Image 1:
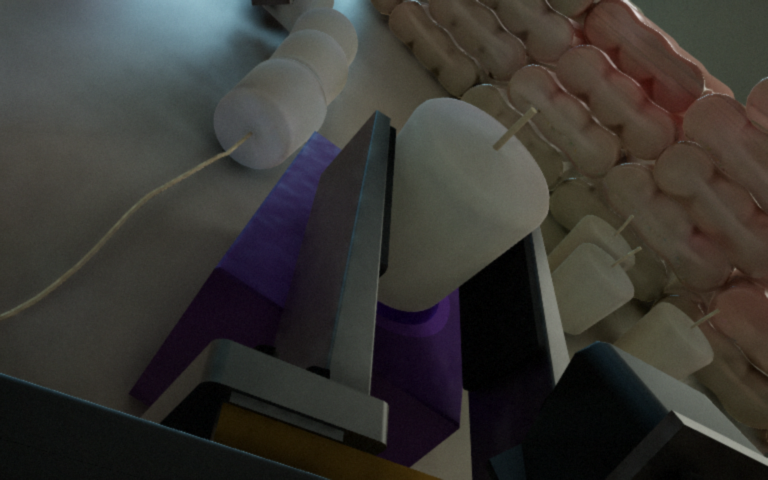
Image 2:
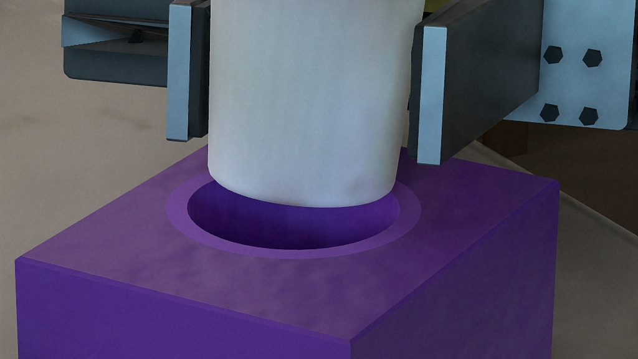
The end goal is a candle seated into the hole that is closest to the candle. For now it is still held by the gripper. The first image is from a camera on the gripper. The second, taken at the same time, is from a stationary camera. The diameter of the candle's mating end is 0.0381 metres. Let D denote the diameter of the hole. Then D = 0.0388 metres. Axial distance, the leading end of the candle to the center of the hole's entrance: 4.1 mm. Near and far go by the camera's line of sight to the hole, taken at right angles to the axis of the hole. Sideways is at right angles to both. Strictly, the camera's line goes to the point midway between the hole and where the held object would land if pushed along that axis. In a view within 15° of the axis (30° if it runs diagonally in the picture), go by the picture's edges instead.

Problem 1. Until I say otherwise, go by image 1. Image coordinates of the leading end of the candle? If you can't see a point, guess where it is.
[389, 259]

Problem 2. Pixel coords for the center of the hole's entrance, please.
[382, 266]

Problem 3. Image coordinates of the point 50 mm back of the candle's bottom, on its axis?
[511, 131]

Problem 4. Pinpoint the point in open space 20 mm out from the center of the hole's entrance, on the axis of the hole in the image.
[426, 217]

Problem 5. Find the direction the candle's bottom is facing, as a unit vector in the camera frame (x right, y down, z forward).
[-0.53, 0.58, 0.62]

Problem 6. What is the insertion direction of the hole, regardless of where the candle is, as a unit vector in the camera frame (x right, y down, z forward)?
[-0.57, 0.65, 0.50]

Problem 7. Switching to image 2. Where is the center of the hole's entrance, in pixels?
[293, 206]

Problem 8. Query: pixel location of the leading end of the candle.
[300, 183]

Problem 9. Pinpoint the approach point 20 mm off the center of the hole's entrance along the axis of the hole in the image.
[294, 104]

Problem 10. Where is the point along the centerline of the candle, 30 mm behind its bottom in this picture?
[315, 22]

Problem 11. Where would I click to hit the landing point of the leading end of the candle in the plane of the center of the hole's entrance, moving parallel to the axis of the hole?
[300, 203]

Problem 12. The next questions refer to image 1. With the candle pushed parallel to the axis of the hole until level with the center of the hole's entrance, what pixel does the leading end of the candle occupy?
[380, 269]

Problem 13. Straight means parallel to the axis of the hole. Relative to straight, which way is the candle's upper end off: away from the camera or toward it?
Its upper end is off toward the camera.

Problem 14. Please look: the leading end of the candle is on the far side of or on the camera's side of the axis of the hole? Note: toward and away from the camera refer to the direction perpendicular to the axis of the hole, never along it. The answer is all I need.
Camera's side

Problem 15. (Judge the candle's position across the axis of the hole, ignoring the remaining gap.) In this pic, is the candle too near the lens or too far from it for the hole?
Too near

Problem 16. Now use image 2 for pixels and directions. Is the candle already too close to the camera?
No
